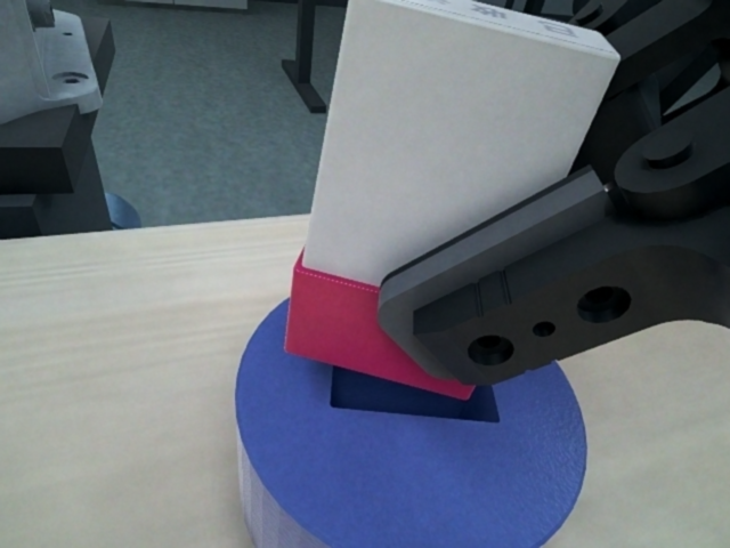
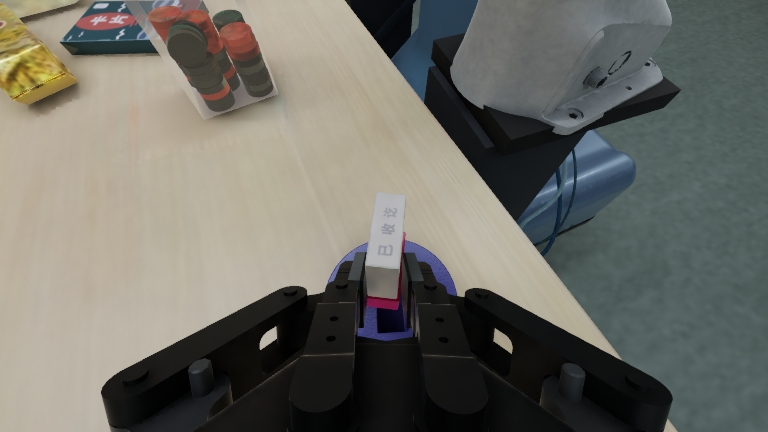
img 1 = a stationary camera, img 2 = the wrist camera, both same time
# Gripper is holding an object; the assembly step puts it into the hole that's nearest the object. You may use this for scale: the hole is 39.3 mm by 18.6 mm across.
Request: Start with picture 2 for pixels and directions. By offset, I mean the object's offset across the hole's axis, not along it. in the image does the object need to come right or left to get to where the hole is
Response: right
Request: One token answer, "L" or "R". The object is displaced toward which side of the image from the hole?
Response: L
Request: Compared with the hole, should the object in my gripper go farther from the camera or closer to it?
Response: It should go closer to the camera.
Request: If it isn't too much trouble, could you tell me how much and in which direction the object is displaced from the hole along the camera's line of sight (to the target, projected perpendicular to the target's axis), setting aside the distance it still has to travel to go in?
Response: 9.9 mm away from the camera
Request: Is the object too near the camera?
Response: No
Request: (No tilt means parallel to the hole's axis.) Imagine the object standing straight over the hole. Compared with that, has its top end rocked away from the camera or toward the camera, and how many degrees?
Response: Toward the camera, 2 degrees.
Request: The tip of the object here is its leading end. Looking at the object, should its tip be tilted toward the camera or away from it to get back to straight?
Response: toward
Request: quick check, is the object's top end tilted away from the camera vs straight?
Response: no
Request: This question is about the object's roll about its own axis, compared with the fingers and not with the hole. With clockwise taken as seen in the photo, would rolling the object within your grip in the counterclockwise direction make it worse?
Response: No
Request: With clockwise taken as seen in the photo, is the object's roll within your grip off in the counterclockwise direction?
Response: No
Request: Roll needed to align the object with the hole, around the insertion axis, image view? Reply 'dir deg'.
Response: ccw 10
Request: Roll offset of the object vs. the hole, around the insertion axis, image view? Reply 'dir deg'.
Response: cw 10
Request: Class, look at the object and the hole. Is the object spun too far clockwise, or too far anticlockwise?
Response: clockwise
